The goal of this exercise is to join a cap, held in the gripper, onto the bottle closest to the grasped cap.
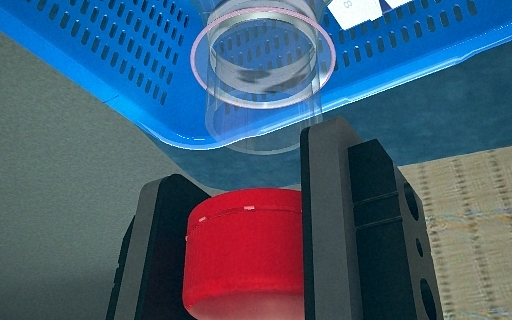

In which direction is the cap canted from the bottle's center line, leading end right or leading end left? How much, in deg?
1° right
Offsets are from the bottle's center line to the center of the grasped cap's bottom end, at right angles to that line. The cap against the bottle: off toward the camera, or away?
away
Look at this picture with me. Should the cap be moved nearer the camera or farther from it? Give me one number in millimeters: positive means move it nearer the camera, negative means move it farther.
+2.8 mm
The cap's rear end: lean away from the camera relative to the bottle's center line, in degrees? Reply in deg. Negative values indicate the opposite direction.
-1
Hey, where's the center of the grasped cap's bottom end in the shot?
(267, 225)
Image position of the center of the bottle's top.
(263, 123)
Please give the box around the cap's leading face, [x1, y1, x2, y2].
[188, 187, 347, 255]
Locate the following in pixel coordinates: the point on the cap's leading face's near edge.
(267, 187)
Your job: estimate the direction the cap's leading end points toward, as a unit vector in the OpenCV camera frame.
[0.02, -0.85, 0.53]
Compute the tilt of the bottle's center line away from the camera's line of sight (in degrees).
54
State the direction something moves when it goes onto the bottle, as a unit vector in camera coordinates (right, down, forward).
[0.00, -0.85, 0.53]
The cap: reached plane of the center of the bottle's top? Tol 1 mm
no
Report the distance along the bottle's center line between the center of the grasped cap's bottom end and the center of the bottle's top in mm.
22.4 mm
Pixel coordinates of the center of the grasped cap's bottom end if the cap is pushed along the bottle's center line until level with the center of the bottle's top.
(266, 130)
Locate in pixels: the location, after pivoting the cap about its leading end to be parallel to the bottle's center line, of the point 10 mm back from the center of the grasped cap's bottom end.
(268, 276)
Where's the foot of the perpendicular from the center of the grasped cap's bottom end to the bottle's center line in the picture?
(265, 219)
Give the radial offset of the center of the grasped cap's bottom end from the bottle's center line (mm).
2.8
